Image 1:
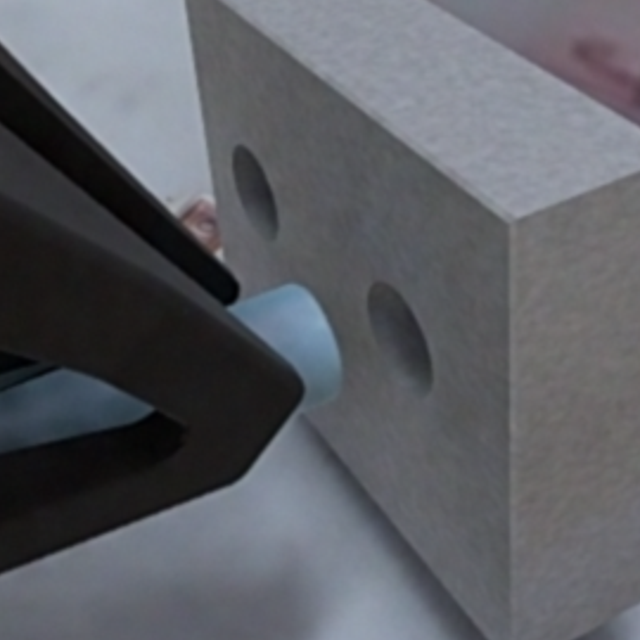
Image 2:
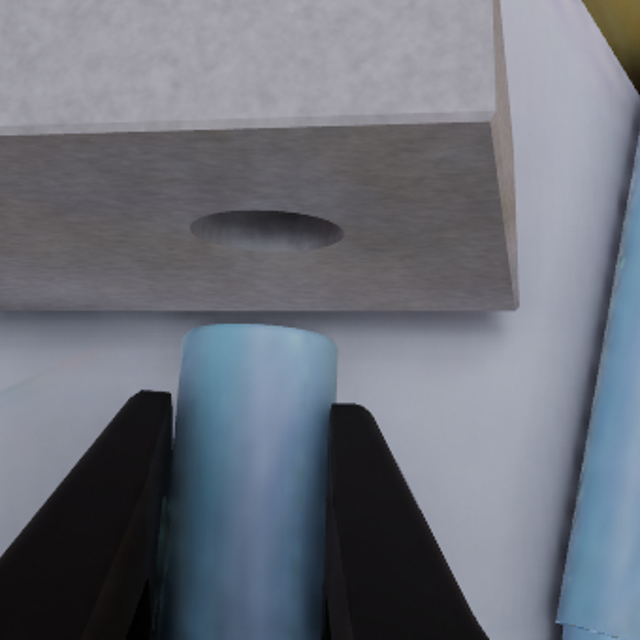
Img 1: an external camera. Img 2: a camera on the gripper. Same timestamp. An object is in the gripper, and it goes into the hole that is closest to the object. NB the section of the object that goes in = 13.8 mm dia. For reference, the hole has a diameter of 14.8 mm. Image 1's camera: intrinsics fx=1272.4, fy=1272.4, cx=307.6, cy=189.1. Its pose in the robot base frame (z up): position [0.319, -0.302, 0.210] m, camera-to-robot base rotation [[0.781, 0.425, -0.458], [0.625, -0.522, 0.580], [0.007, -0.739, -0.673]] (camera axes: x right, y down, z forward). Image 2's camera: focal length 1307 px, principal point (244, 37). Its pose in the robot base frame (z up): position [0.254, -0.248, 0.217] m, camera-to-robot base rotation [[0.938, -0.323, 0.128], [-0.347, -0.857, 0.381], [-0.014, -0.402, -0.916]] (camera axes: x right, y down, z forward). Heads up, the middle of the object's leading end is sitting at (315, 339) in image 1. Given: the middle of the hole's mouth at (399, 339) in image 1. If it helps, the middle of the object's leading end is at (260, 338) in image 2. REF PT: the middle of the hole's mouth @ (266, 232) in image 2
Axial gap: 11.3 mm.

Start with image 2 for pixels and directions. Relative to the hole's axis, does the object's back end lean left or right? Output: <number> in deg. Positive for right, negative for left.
-1
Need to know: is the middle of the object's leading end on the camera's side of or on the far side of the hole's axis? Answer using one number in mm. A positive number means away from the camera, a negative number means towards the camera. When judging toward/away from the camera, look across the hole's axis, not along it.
-6.0
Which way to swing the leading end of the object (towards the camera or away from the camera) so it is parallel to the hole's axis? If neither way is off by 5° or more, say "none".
none
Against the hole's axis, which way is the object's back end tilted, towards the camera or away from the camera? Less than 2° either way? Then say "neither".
neither
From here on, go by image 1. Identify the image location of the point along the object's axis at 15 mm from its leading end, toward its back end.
(193, 387)
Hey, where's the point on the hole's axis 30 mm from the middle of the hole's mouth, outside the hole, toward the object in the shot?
(167, 436)
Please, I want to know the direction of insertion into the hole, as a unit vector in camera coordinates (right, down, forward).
[0.88, -0.31, 0.36]
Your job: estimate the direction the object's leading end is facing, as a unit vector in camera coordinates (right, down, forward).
[0.89, -0.31, 0.34]
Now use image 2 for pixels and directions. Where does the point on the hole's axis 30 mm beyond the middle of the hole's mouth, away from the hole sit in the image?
(252, 568)
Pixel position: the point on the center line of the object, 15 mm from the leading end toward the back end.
(249, 518)
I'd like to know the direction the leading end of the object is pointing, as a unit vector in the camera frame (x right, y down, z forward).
[0.06, -0.92, 0.39]
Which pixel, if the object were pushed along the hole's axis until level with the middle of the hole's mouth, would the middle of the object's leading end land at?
(265, 214)
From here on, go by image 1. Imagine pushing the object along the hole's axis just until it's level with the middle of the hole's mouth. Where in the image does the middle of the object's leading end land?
(401, 304)
